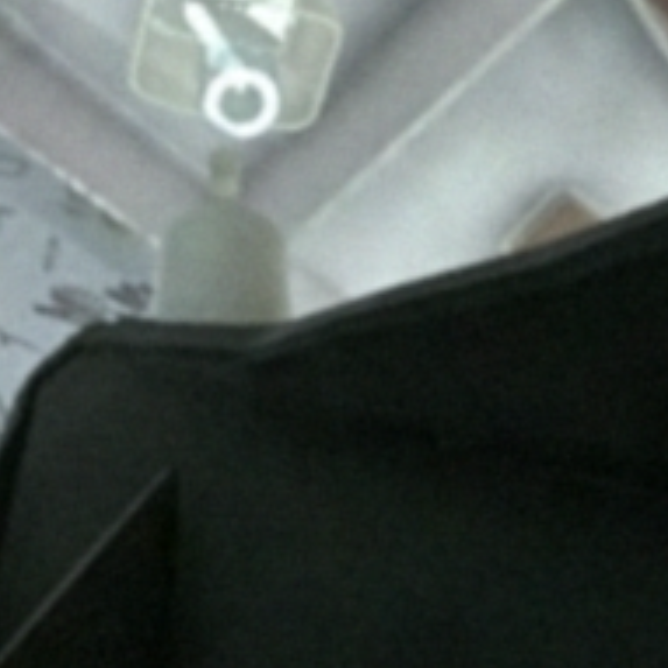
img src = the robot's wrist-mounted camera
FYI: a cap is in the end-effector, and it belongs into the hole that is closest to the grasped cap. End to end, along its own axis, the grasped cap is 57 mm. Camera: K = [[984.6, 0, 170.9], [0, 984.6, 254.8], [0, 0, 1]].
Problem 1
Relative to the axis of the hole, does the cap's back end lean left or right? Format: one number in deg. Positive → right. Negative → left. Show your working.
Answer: Leading end at x=225, y=150
30 mm back along its center line: x=223, y=274
If it were straight, that would be at x=237, y=267
The difference has a component of 15.3 px left
At about 8.82 px/mm, that's 15.3 / 8.82 = 1.7 mm
Its back end leans asin(1.7 / 30) = 3° that way, so its leading end points right
=> -3
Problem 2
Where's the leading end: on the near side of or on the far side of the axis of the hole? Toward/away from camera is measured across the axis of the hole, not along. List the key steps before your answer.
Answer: Leading end at x=225, y=150, hole at x=241, y=103
Gap along the axis ≈ 3.0 mm
Pushed straight in, it lands at x=224, y=141
Its miss has a component of 35.0 px to the far side
Scale that way ≈ 6.53 px/mm
Offset = 35.0 / 6.53 = 5.4 mm
=> Far side
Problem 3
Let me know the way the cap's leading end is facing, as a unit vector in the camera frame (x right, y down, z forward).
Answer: [0.06, -0.56, 0.83]
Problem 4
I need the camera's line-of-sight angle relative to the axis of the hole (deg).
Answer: 24°
